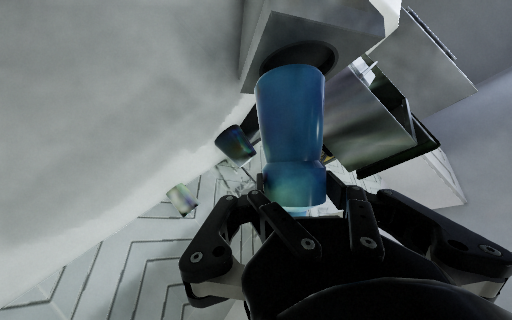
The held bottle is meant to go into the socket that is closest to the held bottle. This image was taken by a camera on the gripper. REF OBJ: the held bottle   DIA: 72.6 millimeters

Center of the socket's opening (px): (296, 70)
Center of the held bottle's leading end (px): (287, 83)
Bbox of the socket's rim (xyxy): [262, 43, 335, 87]
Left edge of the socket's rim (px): (262, 77)
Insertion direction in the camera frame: [-0.06, -1.00, 0.04]
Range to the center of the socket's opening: 19.7 cm
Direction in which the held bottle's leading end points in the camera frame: [-0.05, -1.00, 0.03]
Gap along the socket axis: 0.014 m
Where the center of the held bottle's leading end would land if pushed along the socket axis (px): (287, 71)

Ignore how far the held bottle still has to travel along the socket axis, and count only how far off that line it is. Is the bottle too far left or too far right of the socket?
left

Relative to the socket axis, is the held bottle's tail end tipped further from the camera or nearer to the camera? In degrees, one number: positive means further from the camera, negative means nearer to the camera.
0
